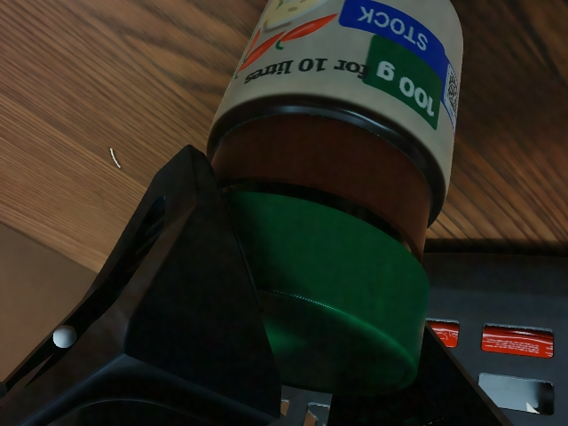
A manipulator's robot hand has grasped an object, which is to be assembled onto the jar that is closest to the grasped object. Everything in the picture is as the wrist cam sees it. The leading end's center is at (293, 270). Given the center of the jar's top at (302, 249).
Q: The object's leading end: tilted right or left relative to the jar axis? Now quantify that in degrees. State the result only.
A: 0°
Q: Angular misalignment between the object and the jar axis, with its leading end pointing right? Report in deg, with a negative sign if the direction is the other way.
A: 0
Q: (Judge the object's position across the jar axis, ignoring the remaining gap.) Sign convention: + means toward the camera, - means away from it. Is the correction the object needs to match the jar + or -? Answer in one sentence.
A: The correction is +.
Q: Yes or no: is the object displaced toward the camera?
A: No
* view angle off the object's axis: 65°
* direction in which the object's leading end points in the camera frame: [0.25, -0.82, 0.51]
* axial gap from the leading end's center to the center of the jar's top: 5 mm
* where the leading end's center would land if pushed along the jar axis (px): (298, 252)
